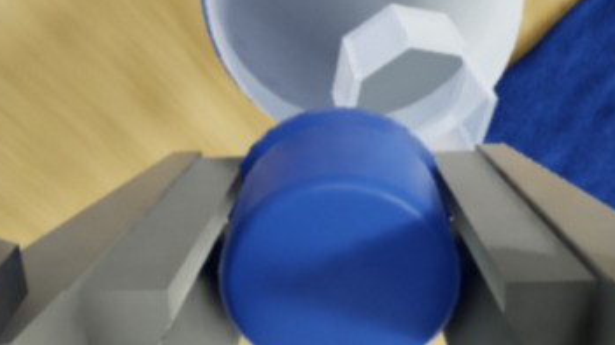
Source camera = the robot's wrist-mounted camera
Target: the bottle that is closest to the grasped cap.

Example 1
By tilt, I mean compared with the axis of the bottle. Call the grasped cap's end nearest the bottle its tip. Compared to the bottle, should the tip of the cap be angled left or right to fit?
Left.
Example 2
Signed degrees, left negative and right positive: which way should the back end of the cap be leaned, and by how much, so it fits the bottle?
+3°
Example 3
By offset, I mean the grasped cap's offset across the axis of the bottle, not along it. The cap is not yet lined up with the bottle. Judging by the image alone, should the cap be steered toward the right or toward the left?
Toward the right
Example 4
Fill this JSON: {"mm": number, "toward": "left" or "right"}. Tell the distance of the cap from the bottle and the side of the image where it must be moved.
{"mm": 17.2, "toward": "right"}
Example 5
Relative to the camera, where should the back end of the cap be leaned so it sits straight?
Away from the camera
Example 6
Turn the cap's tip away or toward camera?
toward
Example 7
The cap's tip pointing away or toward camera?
away
